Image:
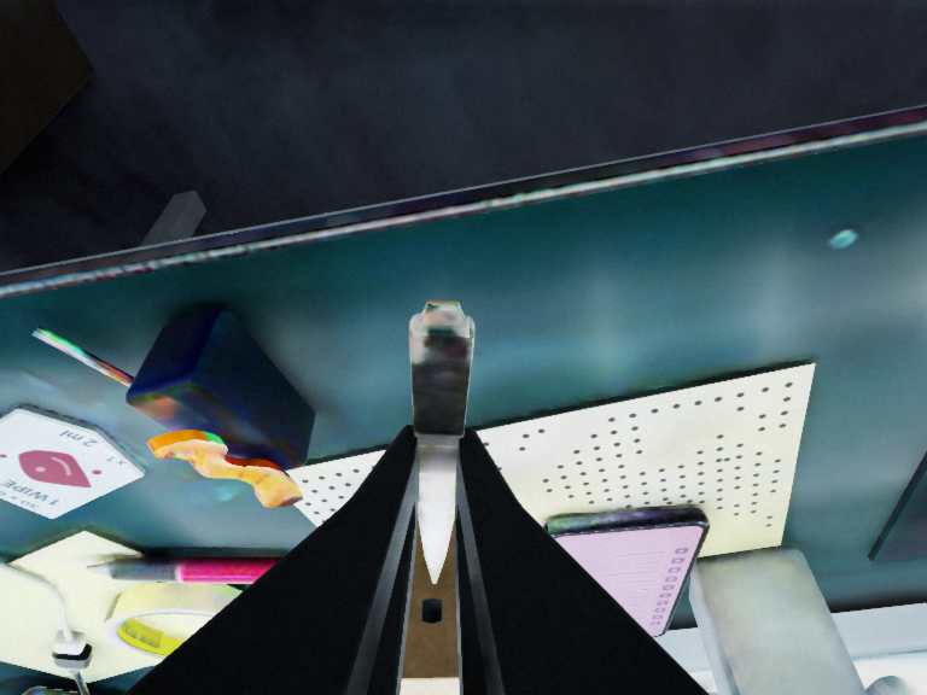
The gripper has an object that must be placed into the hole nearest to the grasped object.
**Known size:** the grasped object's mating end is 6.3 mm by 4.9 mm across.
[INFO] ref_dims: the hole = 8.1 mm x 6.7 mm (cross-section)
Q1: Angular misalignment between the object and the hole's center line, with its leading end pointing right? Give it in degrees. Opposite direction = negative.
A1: 0
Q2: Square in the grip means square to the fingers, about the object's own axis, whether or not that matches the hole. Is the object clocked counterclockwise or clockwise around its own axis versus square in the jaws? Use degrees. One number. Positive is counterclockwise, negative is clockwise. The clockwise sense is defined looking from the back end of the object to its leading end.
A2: 0
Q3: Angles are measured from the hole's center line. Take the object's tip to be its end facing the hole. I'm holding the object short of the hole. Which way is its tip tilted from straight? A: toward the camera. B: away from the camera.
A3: B
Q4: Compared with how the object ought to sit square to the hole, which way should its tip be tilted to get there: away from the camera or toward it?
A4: Toward it
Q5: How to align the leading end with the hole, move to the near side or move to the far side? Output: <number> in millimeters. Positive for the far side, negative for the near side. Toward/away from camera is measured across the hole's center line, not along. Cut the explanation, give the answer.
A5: -7.6
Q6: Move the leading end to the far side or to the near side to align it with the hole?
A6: Near side
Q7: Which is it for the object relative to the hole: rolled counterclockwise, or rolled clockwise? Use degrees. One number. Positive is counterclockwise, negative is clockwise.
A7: -2
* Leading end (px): (434, 573)
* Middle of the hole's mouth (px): (432, 610)
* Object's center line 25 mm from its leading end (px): (435, 552)
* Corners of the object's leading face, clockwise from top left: (432, 564), (437, 564), (436, 583), (432, 583)
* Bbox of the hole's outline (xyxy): [422, 598, 441, 622]
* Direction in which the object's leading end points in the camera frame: [-0.05, 0.59, 0.81]
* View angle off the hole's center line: 20°
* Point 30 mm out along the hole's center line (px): (433, 573)
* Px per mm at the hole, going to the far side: 3.0
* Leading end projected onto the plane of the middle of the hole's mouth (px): (434, 588)
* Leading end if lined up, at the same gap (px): (432, 596)
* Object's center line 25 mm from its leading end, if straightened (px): (436, 539)
